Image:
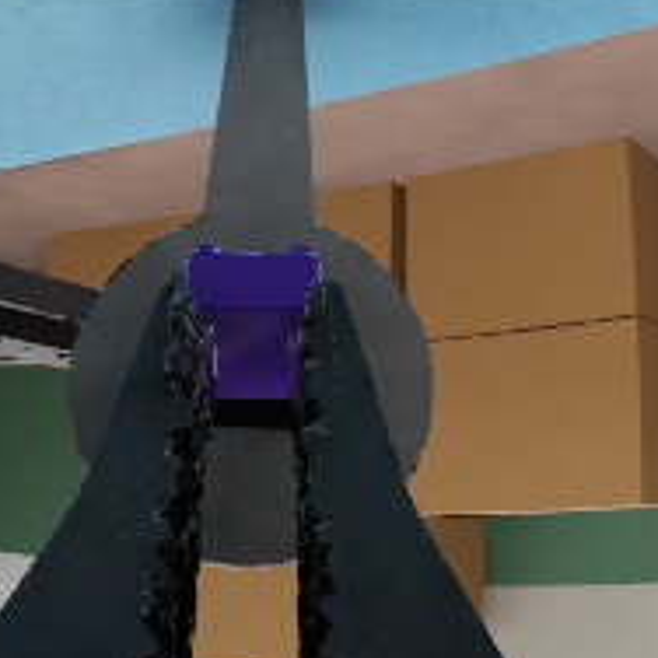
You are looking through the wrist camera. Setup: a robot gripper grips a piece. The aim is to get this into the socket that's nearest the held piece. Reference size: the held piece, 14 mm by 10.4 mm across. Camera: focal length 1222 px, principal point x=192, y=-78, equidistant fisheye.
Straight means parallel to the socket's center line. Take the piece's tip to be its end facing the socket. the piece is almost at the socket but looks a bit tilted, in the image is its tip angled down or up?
its tip is angled down.
